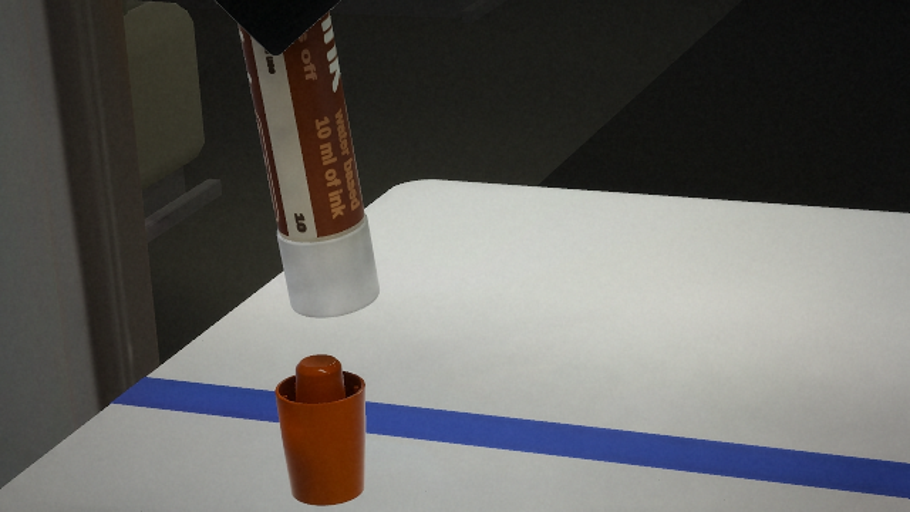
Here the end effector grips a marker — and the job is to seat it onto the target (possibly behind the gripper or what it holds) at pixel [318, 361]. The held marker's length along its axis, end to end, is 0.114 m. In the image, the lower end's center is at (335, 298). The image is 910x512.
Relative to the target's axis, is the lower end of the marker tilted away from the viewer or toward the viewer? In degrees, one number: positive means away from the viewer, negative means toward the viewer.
4
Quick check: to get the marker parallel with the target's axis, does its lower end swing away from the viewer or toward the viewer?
Toward
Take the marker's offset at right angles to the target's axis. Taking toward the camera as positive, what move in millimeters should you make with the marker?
4 mm
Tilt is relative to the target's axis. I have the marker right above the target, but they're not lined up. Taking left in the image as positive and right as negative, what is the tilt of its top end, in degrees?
6°
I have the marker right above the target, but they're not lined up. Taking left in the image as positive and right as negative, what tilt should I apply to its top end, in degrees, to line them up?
-6°
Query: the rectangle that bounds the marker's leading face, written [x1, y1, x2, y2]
[290, 278, 380, 318]
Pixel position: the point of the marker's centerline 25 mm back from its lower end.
(314, 182)
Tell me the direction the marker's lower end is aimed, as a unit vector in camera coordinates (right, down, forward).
[0.14, 0.90, 0.41]
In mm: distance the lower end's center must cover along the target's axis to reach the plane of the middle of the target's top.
12 mm
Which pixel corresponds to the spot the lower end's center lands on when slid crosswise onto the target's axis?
(313, 306)
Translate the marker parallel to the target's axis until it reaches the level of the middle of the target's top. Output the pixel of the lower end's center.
(339, 352)
